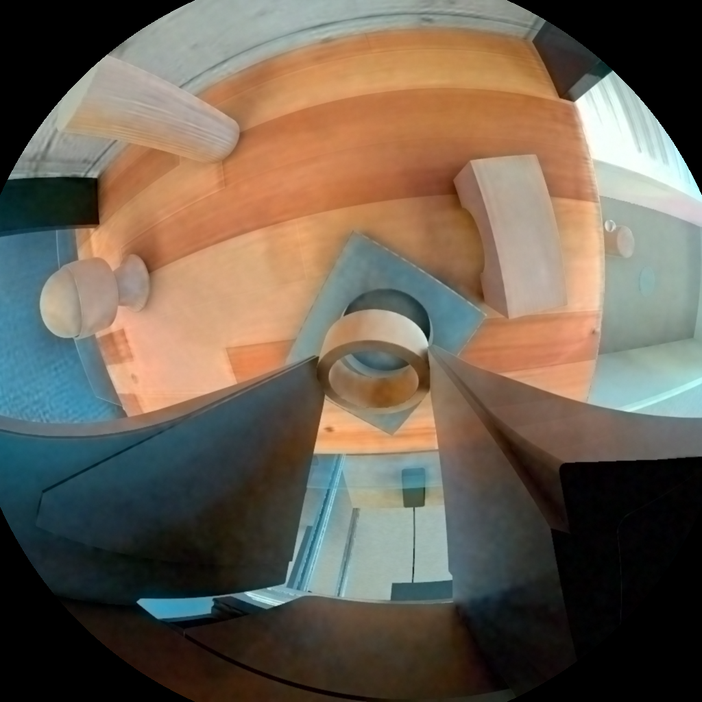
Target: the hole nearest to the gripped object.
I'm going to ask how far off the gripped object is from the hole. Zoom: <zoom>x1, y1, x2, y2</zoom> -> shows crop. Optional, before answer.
<zoom>280, 270, 480, 470</zoom>
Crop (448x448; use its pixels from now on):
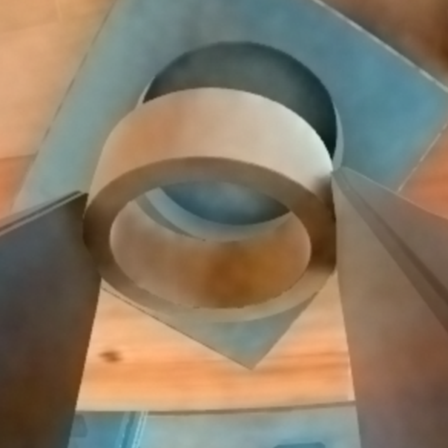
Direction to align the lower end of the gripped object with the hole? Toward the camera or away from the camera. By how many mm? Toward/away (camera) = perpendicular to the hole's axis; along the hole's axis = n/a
2.3 mm toward
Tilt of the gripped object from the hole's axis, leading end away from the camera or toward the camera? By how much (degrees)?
23° toward
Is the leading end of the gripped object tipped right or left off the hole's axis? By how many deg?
4° left
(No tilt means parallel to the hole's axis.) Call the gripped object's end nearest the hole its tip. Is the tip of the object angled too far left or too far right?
Too far left
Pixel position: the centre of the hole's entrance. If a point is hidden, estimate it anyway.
(235,148)
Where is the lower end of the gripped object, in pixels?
(215,183)
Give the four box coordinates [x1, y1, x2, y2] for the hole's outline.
[129, 40, 343, 244]
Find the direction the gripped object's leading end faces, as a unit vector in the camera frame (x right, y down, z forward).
[0.13, -0.70, 0.70]
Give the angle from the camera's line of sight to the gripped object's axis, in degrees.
45
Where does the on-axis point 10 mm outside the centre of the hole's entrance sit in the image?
(233,166)
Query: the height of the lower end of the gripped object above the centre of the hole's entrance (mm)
13.2
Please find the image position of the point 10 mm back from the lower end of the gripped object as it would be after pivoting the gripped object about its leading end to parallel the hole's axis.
(210,207)
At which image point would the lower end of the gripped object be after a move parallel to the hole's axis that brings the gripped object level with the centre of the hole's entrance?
(220,157)
